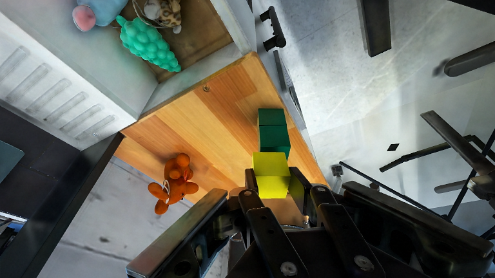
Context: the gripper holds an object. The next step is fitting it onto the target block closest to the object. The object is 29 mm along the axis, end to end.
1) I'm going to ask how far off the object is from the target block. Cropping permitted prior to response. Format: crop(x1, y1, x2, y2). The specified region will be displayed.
crop(220, 110, 320, 210)
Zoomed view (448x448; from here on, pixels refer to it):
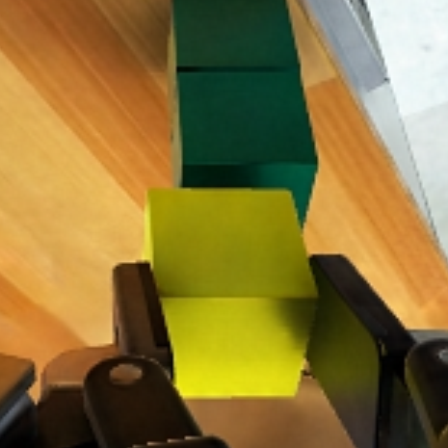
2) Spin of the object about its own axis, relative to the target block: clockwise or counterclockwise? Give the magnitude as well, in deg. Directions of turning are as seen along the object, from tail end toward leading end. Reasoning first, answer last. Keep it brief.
Across its leading end, its midline runs from [143, 239] to [281, 239]
Matched to the target block, that would run from [143, 240] to [281, 238]
So it's rolled about 2° clockwise
Final answer: 2° clockwise
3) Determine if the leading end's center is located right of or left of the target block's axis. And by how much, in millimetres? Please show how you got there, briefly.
Leading end at [212, 239], target block at [244, 207]
Gap along the axis ≈ 10.8 mm
Pushed straight on, it lands at [209, 199]
Its miss has a component of 33.9 px left
Scale that way ≈ 4.56 px/mm
Offset = 33.9 / 4.56 = 7.4 mm
Final answer: 7.4 mm left
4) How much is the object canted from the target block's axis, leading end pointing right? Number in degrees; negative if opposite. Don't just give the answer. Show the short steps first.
Leading end at [212, 239]
20 mm back along its center line: [223, 311]
If it were straight, that would be at [220, 321]
The difference has a component of 4.9 px right
At about 5.17 px/mm, that's 4.9 / 5.17 = 0.9 mm
Its tail end leans asin(0.9 / 20) = 3° that way, so its leading end points left
Final answer: -3
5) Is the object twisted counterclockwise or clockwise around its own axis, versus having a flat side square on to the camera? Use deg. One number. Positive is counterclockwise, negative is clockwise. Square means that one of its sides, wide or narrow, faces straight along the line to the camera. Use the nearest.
-11
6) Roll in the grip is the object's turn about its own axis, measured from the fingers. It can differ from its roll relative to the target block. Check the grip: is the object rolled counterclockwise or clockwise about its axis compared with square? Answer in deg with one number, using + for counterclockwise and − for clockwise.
-1
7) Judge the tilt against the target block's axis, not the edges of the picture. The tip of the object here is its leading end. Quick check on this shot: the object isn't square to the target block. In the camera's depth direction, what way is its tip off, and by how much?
Away from the camera, 9°
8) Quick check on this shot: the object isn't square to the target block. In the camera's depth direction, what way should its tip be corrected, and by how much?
Toward the camera, 9°
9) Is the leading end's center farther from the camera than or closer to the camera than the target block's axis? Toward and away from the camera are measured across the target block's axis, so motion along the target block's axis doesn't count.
Closer
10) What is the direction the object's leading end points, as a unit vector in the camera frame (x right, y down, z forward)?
[-0.03, -0.60, 0.80]
